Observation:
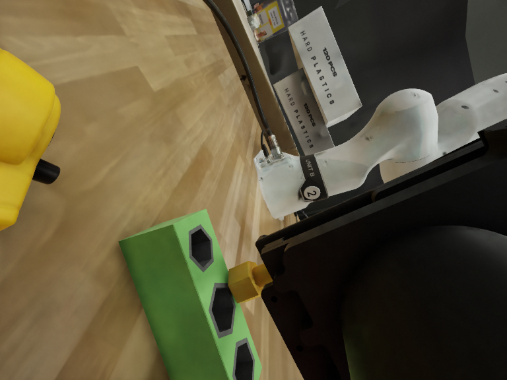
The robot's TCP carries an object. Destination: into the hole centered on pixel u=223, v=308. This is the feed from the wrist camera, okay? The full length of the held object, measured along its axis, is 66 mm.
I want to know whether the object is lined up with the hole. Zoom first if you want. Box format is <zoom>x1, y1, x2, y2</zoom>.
<zoom>160, 200, 300, 340</zoom>
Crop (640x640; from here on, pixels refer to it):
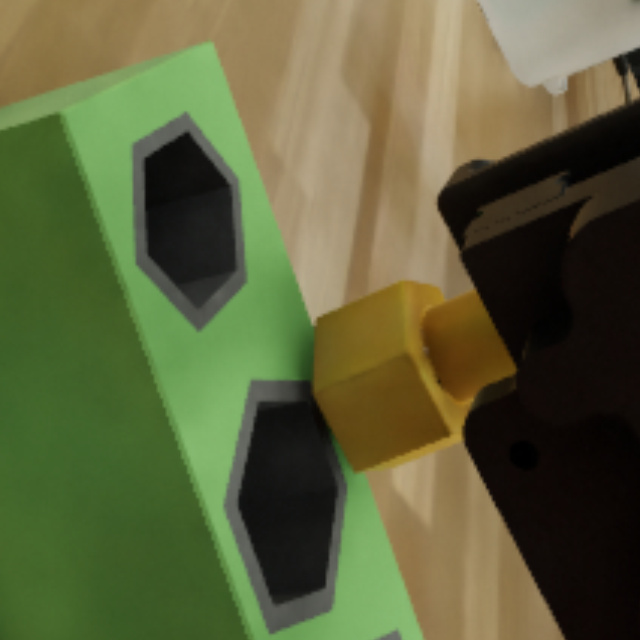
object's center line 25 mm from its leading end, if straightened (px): (489, 365)
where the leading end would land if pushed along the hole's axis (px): (331, 397)

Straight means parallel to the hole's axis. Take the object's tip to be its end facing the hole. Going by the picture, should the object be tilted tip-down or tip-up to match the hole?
tip-up

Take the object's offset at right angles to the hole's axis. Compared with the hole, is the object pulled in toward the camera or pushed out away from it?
Pushed out

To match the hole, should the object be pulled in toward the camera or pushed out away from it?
Pulled in
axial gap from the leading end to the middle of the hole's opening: 0.4 cm
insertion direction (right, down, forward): [-0.91, 0.30, 0.28]
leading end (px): (353, 393)
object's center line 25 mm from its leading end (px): (481, 339)
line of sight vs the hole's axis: 60.9°
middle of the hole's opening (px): (291, 495)
